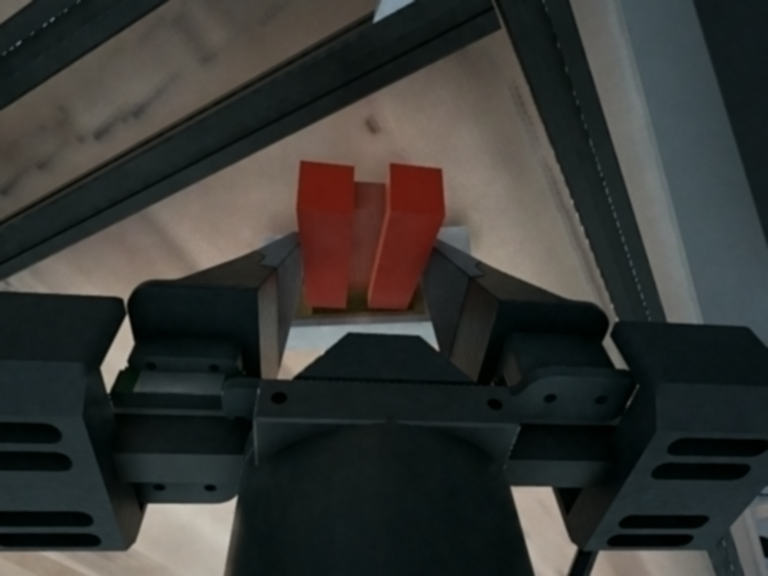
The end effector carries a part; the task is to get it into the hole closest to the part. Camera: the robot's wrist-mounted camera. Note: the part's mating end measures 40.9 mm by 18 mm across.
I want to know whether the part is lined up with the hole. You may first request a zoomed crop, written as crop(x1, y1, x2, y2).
crop(270, 130, 480, 340)
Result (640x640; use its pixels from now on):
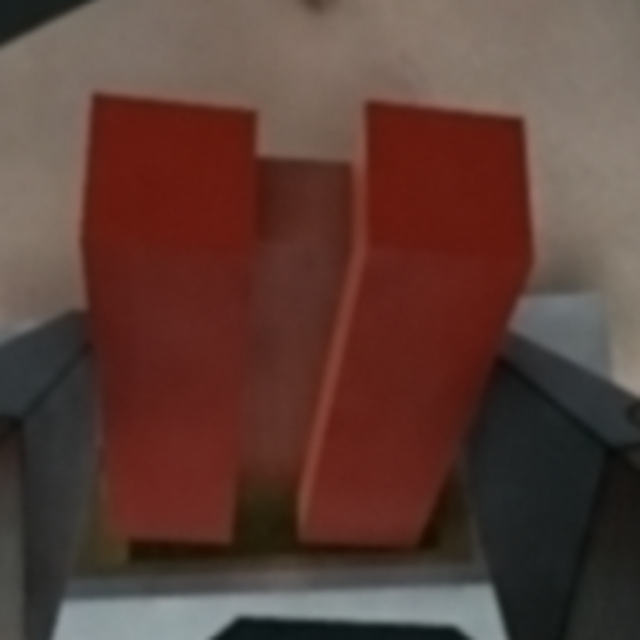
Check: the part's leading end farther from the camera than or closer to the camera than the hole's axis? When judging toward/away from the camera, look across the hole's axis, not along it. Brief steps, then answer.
Leading end at x=265, y=483, hole at x=267, y=480
Gap along the axis ≈ 3.3 mm
Pushed straight in, it lands at x=268, y=495
Its miss has a component of 14.6 px closer to the camera
Scale that way ≈ 6.46 px/mm
Offset = 14.6 / 6.46 = 2.3 mm
So: closer
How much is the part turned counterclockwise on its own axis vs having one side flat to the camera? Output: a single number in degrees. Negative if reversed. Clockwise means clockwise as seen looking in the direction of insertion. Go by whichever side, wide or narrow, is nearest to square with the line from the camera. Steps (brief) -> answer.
Across its leading end, its midline runs from x=114, y=476 to x=412, y=490
Square to the camera, that would run from x=117, y=461 to x=411, y=506
So it's rolled about 7° counterclockwise
So: 7
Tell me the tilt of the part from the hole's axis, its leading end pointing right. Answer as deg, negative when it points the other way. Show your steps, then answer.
Leading end at x=265, y=483
50 mm back along its center line: x=298, y=269
If it were straight, that would be at x=205, y=266
The difference has a component of 88.2 px right
At about 9.33 px/mm, that's 88.2 / 9.33 = 9.5 mm
Its rear end leans asin(9.5 / 50) = 11° that way, so its leading end points left
So: -11
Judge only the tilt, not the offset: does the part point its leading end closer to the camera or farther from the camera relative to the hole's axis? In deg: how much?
3° farther
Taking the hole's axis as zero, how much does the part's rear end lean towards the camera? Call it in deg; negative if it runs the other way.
3
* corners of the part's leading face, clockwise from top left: x=118, y=417, x=410, y=432, x=414, y=551, x=110, y=538
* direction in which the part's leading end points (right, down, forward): [-0.11, 0.46, 0.88]
